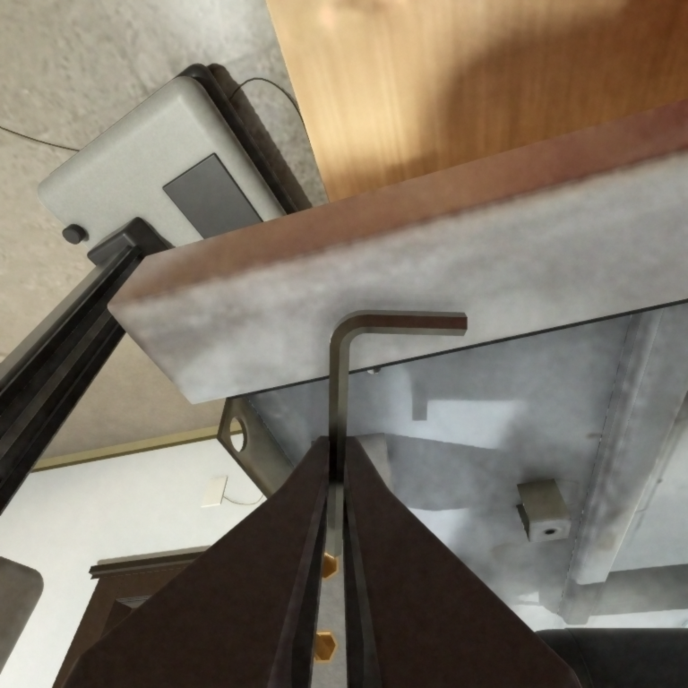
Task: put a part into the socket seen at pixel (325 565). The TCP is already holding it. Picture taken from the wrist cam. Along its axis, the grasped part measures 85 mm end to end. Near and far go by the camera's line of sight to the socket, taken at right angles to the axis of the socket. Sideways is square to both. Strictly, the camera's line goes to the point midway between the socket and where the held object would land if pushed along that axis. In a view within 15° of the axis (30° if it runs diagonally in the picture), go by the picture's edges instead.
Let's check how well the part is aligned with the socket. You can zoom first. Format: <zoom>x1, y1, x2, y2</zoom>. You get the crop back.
<zoom>240, 440, 410, 610</zoom>
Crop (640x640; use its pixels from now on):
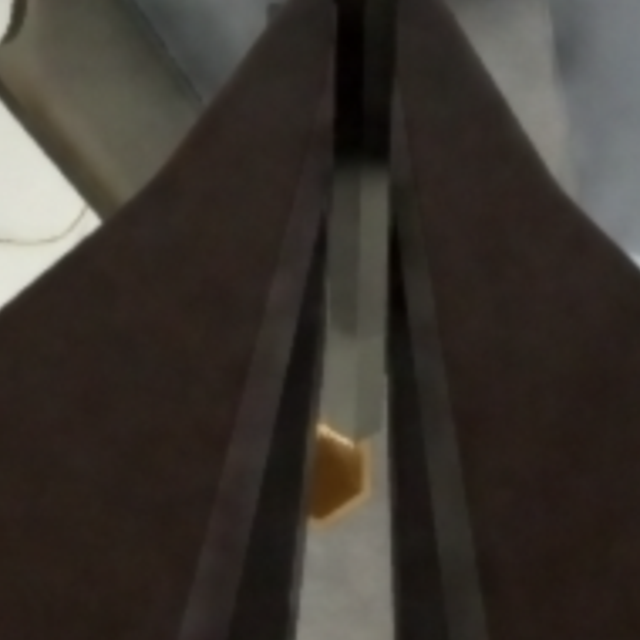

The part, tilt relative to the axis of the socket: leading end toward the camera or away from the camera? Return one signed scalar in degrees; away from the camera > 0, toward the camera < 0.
-5

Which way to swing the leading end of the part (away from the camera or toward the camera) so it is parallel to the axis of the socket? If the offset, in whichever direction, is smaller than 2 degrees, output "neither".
away

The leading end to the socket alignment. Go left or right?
left

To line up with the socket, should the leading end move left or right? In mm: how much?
left, 5.0 mm

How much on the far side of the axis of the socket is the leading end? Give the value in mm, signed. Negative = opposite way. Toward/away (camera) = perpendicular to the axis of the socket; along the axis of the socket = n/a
-7.3

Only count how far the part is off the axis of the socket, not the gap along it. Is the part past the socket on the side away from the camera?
No

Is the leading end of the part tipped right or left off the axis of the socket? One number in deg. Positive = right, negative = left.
-16

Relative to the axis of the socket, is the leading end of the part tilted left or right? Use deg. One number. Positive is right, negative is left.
-16

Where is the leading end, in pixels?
(355, 414)

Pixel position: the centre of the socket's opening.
(320, 471)

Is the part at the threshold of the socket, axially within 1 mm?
no

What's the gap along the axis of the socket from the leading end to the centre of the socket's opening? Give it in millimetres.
22.0 mm

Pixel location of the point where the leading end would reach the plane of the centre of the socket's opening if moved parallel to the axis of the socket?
(399, 512)
